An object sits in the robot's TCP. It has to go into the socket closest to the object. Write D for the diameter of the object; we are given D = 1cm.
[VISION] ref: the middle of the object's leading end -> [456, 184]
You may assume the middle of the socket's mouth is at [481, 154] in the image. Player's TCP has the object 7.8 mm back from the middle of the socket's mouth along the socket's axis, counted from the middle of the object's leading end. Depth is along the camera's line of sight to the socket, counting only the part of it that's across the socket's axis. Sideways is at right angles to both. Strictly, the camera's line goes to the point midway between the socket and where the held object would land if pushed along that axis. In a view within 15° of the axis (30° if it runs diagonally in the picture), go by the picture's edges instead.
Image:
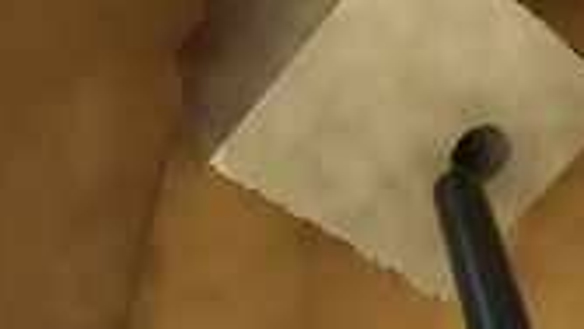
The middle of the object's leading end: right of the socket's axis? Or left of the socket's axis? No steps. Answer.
Left

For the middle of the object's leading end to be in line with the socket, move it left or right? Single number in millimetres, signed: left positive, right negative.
-7

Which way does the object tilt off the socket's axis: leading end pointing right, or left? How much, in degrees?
Right, 11.0°

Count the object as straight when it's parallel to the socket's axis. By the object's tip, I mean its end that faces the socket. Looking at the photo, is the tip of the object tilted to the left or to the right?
To the right.
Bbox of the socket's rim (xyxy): [450, 125, 511, 183]
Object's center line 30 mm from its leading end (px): [488, 292]
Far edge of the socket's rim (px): [496, 175]
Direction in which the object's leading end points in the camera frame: [-0.16, -0.57, 0.81]
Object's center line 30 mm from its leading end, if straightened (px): [522, 277]
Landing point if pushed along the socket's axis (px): [441, 164]
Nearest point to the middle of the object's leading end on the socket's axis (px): [496, 174]
